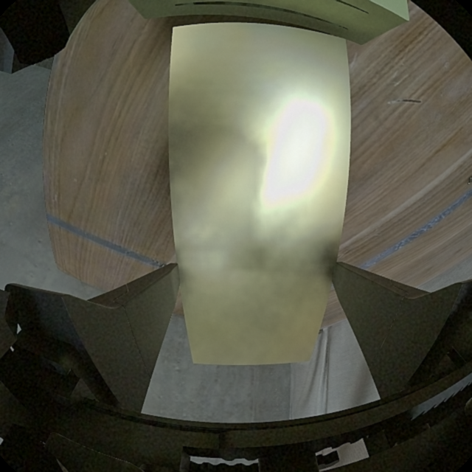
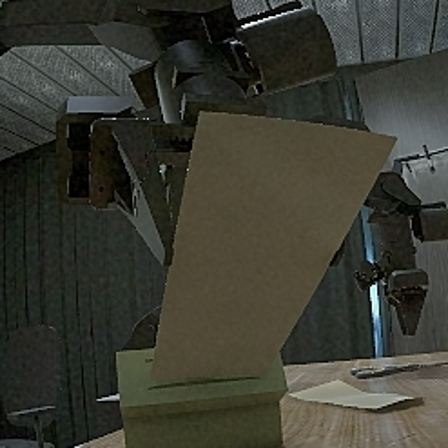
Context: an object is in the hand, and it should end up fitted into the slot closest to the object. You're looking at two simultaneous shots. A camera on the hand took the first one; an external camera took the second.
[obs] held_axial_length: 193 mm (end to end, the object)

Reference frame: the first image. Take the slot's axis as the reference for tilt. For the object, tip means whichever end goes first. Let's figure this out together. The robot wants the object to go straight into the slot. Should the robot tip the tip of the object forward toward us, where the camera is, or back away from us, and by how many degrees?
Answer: Forward toward us, 5 degrees.
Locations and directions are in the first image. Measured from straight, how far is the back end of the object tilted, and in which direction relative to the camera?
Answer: 5°, toward the camera
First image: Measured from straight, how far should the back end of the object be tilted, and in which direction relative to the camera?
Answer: 5°, away from the camera
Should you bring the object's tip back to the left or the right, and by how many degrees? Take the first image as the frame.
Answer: The right, 6°
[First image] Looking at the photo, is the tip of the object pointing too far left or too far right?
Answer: It's pointing too far left.
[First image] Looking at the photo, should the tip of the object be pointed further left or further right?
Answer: It should be pointed further right.
